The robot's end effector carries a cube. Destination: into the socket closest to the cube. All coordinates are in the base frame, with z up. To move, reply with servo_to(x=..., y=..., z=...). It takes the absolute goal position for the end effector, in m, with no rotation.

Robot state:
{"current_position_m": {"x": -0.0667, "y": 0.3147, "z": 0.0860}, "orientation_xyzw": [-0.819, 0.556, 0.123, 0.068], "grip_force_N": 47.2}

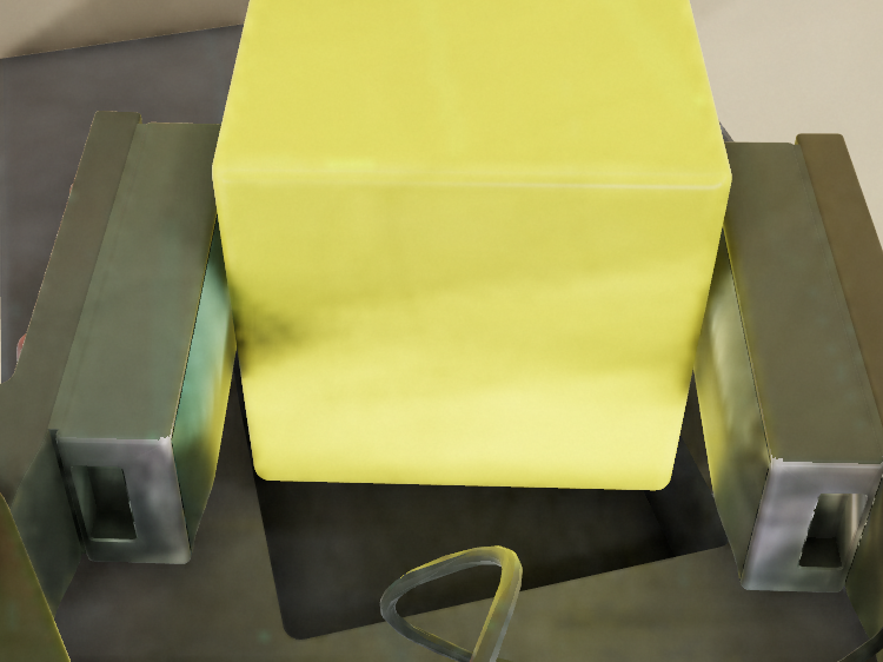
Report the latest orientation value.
[-0.819, 0.556, 0.123, 0.068]
